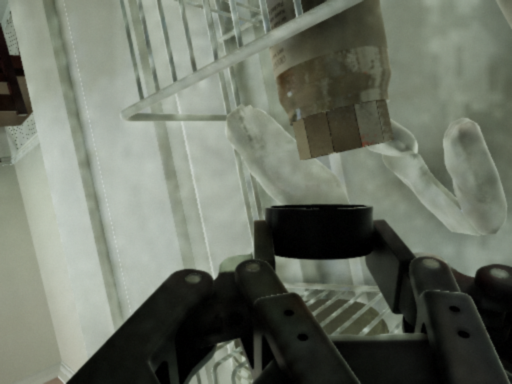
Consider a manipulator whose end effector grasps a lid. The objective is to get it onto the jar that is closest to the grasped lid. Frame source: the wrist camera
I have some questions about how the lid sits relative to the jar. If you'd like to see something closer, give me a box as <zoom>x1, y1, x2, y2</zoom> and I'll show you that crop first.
<zoom>140, 50, 450, 360</zoom>
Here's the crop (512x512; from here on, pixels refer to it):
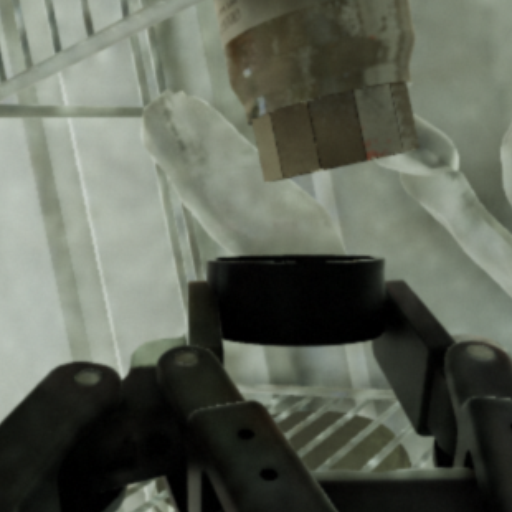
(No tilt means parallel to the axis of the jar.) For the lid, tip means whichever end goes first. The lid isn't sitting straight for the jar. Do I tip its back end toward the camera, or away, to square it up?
Away
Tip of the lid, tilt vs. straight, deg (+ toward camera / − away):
-5°
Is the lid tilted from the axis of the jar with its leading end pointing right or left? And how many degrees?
right, 10°
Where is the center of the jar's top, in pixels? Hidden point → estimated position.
(339, 166)
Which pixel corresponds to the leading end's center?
(293, 258)
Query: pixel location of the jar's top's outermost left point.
(263, 183)
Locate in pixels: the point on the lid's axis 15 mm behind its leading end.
(294, 317)
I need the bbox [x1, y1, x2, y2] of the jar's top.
[265, 149, 418, 182]
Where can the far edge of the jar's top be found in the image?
(336, 167)
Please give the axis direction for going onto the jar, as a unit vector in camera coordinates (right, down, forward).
[-0.21, -0.98, -0.05]
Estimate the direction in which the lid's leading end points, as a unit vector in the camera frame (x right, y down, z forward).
[-0.02, -1.00, -0.01]
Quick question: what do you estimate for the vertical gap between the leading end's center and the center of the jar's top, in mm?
20.3 mm
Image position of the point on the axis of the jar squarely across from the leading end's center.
(355, 244)
